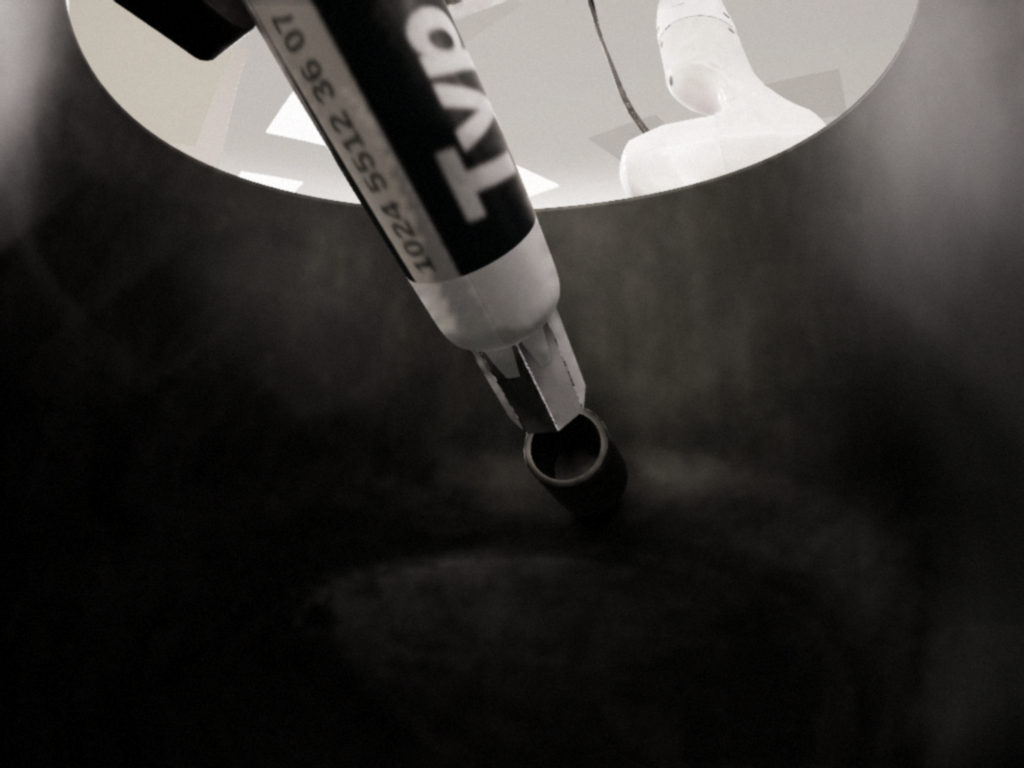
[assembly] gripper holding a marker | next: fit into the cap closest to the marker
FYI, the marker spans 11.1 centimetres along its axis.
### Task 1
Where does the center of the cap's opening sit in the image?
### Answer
[565, 445]

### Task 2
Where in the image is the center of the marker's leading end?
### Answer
[547, 401]

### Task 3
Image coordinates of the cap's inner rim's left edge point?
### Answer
[530, 449]

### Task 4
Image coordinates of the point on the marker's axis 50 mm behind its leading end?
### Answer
[392, 89]

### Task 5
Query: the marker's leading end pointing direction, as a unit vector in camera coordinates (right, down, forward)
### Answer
[0.36, 0.65, 0.67]

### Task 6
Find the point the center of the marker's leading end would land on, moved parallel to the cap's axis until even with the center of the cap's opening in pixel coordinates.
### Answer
[565, 429]

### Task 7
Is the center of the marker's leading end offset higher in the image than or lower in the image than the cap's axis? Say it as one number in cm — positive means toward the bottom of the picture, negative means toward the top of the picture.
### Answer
-0.31

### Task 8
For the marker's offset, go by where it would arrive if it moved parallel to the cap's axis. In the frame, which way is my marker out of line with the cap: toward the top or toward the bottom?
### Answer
top

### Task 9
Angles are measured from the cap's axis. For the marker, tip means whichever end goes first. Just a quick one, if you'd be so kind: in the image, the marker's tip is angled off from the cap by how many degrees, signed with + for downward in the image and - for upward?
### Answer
+16°

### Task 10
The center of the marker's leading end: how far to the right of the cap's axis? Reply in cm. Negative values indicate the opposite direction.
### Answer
0.03

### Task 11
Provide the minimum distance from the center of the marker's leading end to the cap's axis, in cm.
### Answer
0.31 cm
